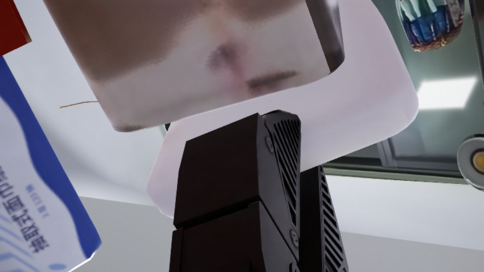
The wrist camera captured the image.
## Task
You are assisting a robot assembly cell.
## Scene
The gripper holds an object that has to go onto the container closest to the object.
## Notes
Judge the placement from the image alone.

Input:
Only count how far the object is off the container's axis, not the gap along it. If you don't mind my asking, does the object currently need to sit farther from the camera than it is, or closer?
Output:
farther
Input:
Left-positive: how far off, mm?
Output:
-1.5 mm
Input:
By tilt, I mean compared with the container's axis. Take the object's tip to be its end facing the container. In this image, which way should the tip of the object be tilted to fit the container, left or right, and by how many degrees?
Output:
Right, 8 degrees
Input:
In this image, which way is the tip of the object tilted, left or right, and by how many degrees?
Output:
Left, 8 degrees
